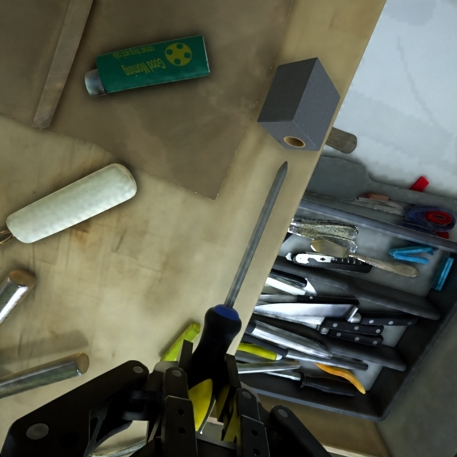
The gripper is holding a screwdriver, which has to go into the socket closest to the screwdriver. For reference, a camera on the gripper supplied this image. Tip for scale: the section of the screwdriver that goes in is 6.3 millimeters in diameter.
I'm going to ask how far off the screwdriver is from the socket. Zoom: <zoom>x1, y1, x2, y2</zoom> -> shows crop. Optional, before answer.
<zoom>240, 100, 340, 200</zoom>
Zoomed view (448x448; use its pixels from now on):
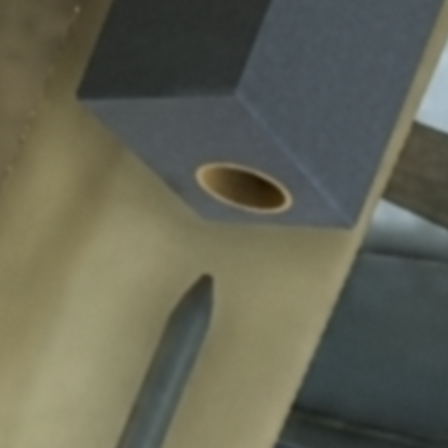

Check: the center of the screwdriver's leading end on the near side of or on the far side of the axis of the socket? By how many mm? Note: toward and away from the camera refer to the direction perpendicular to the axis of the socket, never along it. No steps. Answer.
far side, 9 mm

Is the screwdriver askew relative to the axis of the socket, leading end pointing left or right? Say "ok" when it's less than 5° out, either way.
ok
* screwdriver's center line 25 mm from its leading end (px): (144, 434)
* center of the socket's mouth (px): (243, 188)
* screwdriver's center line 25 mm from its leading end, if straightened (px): (145, 435)
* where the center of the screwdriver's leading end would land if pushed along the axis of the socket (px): (233, 211)
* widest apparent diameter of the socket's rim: 88 px
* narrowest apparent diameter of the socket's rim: 35 px
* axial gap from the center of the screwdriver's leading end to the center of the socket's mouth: 10 mm
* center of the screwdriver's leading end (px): (208, 275)
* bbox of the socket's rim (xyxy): [201, 166, 285, 209]
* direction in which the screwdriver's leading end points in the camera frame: [0.37, -0.93, 0.01]
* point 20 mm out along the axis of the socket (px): (190, 323)
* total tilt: 0°
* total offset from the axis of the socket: 9 mm
